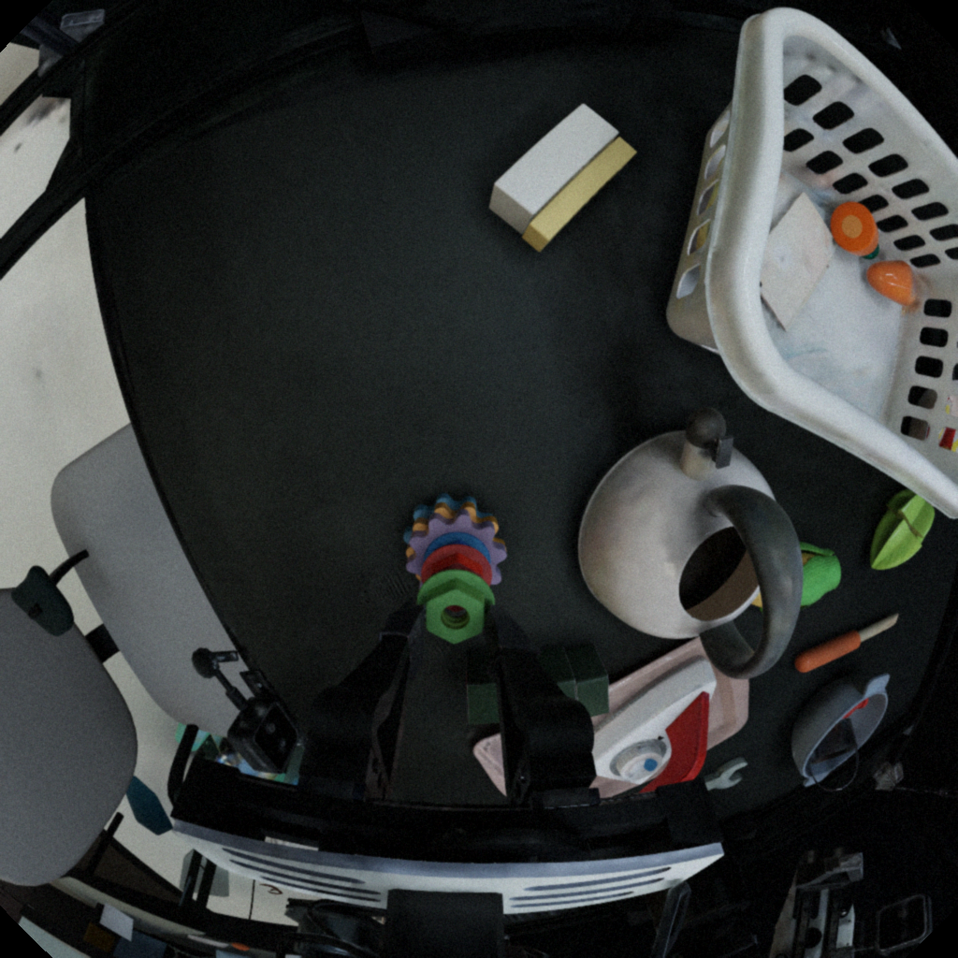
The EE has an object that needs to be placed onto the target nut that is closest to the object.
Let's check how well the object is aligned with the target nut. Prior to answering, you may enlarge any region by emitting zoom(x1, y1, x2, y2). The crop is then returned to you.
zoom(410, 530, 520, 640)
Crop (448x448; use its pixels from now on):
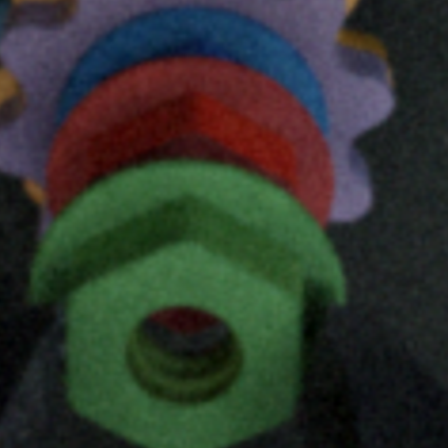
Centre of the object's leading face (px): (186, 296)
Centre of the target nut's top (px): (190, 238)
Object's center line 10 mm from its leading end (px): (184, 343)
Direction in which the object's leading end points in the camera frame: [-0.02, -0.23, 0.97]
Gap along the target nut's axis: 9.8 mm
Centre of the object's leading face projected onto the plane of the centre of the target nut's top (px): (186, 251)
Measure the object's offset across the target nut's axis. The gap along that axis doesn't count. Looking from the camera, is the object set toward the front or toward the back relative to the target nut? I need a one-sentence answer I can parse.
It is set toward the back.
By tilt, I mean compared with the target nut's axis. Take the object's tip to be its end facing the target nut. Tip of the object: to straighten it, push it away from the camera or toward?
Toward
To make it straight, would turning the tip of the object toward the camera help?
Yes
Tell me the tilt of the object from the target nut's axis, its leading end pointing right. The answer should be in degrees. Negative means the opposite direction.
2
